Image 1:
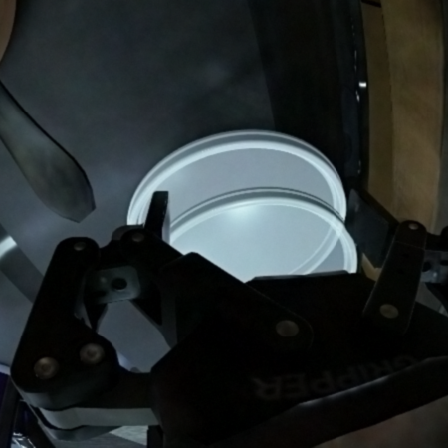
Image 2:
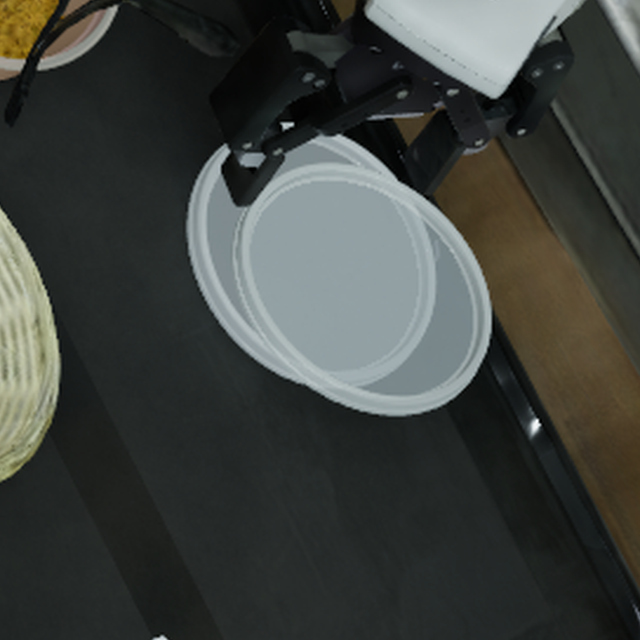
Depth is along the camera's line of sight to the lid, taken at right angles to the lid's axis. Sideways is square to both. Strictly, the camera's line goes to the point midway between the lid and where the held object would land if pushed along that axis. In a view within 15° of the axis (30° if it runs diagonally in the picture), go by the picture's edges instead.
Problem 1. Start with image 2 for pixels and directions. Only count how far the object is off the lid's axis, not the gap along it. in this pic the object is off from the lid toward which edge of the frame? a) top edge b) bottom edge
b
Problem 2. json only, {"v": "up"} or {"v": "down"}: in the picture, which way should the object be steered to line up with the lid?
{"v": "up"}
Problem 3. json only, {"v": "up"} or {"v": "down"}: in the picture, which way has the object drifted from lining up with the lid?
{"v": "down"}
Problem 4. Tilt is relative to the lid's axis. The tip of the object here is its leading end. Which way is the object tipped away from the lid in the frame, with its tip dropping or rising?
dropping
